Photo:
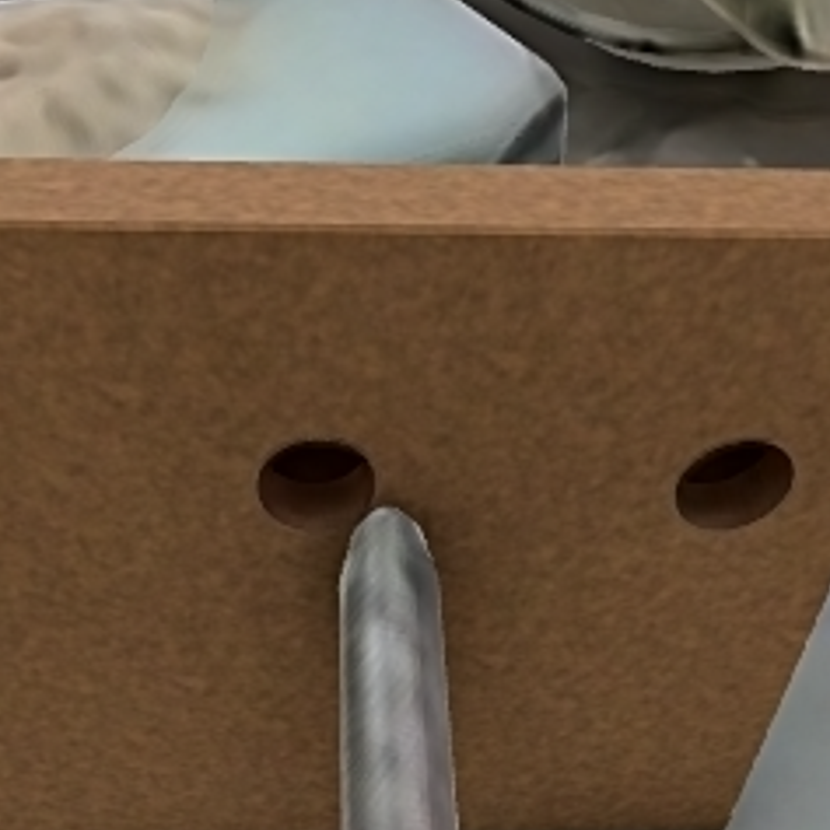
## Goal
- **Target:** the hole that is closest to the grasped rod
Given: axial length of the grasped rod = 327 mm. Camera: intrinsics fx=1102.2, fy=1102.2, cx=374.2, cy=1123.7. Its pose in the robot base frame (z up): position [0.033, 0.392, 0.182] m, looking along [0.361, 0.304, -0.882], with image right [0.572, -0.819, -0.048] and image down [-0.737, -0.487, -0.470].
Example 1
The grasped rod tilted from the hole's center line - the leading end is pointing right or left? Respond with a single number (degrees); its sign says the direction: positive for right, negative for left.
1.2

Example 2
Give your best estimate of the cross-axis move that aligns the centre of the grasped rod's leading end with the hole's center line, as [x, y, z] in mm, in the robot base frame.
[-6.2, 8.0, 4.6]

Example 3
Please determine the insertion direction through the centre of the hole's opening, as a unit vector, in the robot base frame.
[0.79, 0.61, 0.00]

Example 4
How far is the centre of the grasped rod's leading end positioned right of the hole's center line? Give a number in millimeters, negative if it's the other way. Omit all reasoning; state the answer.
10.1

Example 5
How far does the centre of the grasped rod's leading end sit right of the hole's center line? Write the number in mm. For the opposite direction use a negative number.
10.1

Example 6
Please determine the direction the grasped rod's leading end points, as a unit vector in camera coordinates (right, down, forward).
[-0.03, -0.91, 0.40]

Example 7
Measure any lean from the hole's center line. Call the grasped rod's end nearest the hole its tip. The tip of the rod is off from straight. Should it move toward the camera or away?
away

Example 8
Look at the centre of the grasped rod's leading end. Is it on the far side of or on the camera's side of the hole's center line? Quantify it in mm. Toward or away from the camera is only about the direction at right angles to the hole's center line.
Far side, 4.6 mm

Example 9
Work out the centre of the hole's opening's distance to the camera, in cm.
19.0 cm

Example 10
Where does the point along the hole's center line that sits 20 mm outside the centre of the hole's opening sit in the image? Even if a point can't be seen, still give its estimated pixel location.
(320, 574)

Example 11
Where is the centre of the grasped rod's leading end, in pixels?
(386, 519)

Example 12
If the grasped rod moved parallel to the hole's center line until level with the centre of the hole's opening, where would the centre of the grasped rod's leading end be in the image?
(385, 512)

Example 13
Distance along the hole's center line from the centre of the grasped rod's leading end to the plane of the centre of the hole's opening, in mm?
1.8 mm
